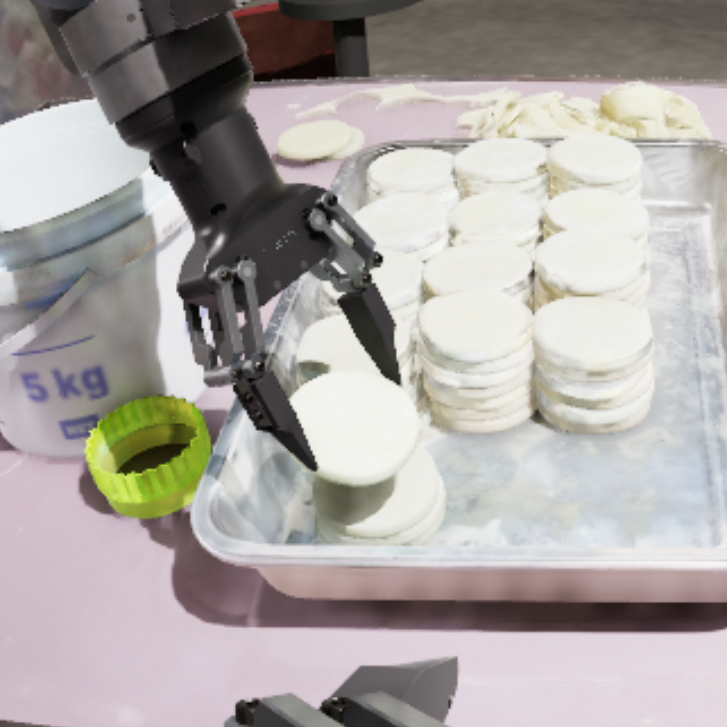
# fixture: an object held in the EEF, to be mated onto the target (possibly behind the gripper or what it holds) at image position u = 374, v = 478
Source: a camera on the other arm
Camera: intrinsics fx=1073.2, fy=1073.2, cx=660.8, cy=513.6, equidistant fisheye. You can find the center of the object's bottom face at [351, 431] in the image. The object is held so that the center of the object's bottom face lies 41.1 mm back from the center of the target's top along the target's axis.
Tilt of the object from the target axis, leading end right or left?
Left

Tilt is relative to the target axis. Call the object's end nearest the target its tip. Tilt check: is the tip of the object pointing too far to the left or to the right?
left

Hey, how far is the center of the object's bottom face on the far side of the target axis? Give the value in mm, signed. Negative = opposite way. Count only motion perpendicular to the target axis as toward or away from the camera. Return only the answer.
-6.5

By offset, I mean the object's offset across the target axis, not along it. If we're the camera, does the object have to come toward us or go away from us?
away from us

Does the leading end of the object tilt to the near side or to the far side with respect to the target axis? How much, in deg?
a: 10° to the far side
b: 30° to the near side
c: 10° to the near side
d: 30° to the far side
a

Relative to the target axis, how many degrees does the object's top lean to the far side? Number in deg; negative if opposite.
-10
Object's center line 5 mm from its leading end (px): [351, 425]
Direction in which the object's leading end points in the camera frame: [-0.23, 0.62, 0.75]
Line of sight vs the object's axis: 43°
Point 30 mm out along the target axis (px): [366, 437]
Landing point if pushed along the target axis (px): [363, 488]
